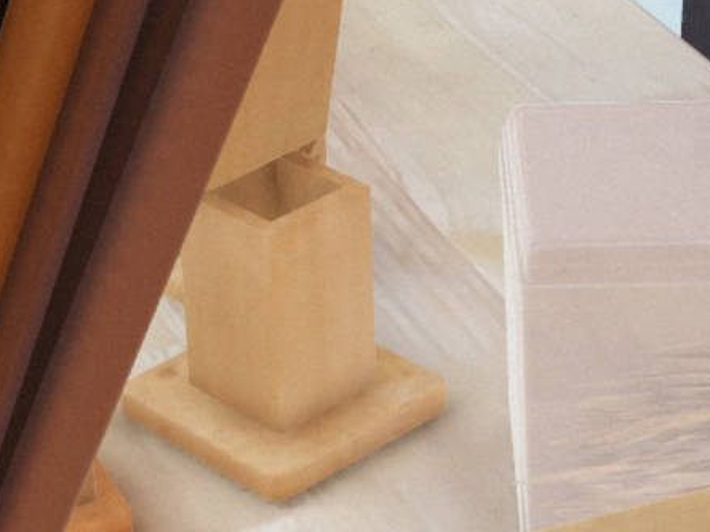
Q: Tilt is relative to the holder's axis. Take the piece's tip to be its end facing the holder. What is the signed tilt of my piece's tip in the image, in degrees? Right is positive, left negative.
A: -8.3°
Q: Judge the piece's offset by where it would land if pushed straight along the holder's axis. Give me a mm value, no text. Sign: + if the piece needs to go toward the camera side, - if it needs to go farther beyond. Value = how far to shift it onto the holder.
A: 14
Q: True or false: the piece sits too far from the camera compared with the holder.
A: True
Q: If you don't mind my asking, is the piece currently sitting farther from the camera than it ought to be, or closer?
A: farther
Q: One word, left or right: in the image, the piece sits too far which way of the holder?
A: left
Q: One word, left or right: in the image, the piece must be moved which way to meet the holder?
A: right
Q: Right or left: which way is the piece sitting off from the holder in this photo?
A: left
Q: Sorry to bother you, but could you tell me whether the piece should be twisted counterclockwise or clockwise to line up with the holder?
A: Clockwise
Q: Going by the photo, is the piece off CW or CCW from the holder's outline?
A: It's off 8.9° CCW.
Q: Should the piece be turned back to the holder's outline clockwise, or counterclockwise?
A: clockwise
